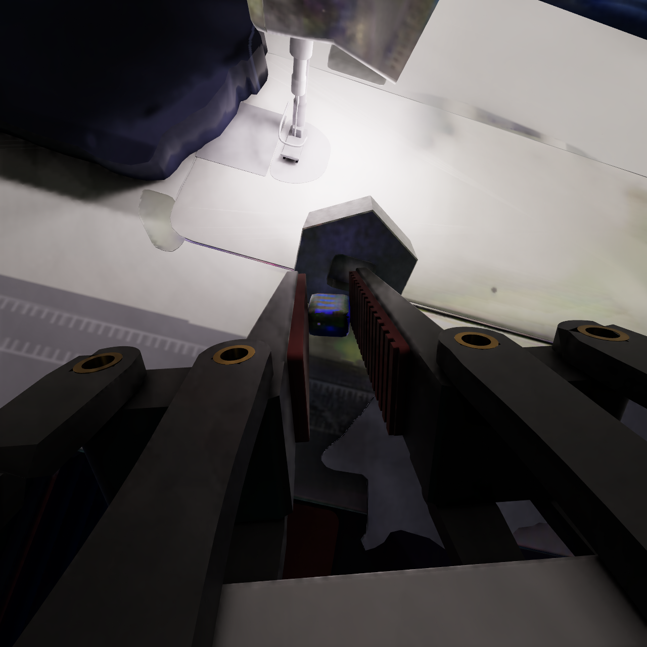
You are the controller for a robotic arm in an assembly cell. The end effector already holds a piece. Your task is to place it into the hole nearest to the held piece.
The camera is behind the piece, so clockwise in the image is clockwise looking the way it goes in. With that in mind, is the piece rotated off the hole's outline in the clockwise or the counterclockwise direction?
It's rotated off in the counterclockwise direction.

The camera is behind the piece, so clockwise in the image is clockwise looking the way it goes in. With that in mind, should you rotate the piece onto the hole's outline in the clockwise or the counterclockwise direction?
Rotate it in the clockwise direction.

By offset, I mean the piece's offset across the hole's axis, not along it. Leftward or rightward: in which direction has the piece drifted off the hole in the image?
Leftward

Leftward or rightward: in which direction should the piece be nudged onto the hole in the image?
Rightward

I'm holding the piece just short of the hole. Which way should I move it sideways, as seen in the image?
Right.

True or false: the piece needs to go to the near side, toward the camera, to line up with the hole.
True

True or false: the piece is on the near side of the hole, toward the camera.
False

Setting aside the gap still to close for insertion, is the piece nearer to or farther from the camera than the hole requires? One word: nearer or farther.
farther
